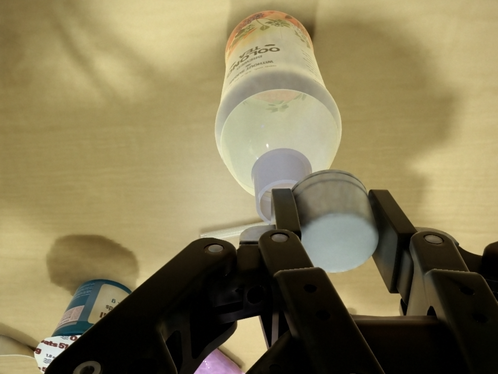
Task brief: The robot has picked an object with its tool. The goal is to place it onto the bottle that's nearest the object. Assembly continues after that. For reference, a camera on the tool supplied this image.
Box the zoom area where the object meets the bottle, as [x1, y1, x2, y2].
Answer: [210, 80, 470, 340]
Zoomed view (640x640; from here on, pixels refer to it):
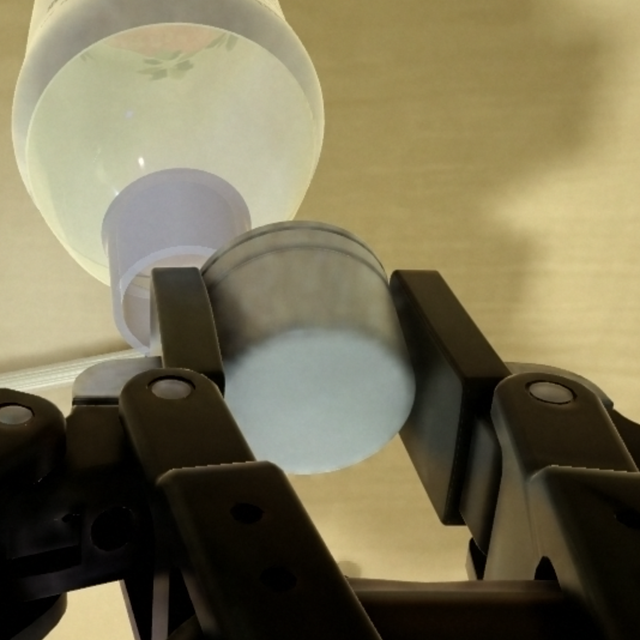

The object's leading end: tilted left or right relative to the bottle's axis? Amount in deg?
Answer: 0°

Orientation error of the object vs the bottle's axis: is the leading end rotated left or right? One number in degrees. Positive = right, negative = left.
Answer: 0

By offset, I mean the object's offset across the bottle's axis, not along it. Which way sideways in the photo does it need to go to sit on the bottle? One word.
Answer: left

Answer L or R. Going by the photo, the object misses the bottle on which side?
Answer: R

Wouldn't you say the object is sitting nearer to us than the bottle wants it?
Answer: Yes

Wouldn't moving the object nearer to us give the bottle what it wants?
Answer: No
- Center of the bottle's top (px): (186, 307)
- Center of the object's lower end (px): (286, 300)
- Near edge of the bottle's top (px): (174, 246)
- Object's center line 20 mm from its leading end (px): (305, 384)
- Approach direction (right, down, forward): [0.00, -0.57, 0.82]
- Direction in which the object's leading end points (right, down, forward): [0.01, -0.58, 0.82]
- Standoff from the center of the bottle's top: 7 mm
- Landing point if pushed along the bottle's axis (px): (280, 276)
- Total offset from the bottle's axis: 16 mm
